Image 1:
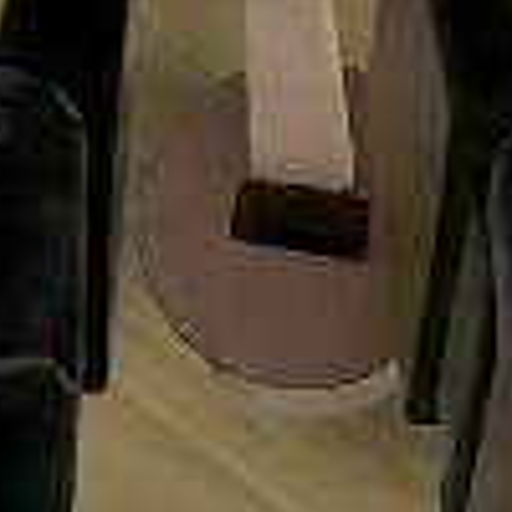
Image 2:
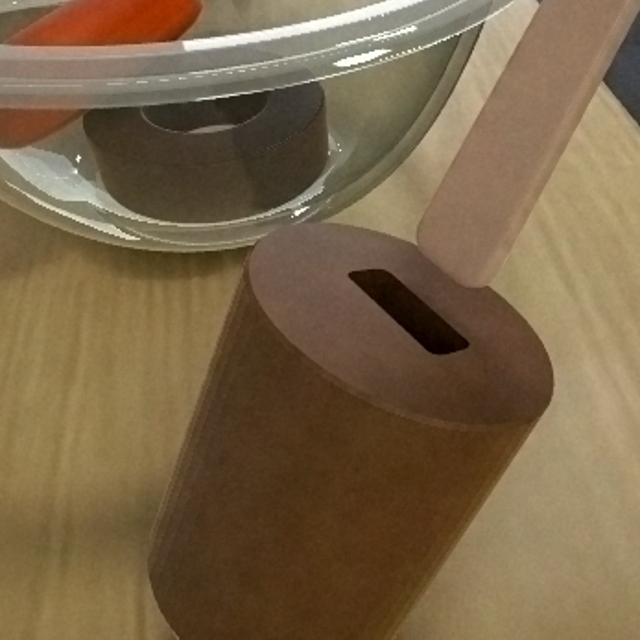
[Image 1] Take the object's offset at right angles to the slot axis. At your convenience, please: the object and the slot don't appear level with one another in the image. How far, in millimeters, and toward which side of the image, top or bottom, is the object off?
Toward the top, 4.5 mm

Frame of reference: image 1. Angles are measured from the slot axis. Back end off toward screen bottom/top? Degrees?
Toward screen top, 3.3°

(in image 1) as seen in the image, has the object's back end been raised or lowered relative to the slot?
it's been raised.
